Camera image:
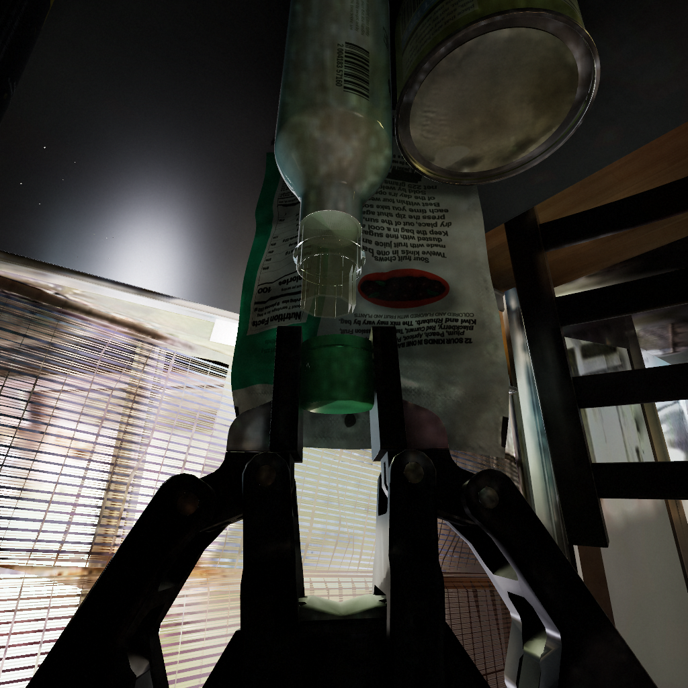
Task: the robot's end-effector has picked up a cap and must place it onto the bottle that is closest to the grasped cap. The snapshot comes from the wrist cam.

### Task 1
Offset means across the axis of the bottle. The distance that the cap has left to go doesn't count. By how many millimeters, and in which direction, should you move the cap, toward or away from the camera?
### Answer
5.2 mm away from the camera
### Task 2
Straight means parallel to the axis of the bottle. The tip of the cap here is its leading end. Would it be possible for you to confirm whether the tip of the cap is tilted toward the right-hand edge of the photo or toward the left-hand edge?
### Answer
It is tilted toward the left-hand edge.
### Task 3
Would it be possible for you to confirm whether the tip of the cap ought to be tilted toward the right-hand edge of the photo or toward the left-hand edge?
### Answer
It ought to be tilted toward the right-hand edge.
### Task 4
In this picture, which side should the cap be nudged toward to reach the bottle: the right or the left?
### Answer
It should be nudged toward the left.
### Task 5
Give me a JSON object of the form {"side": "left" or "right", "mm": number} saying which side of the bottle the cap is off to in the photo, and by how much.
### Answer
{"side": "right", "mm": 4.1}
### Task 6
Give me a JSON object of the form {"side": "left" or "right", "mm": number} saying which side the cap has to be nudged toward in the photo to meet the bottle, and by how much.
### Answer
{"side": "left", "mm": 4.1}
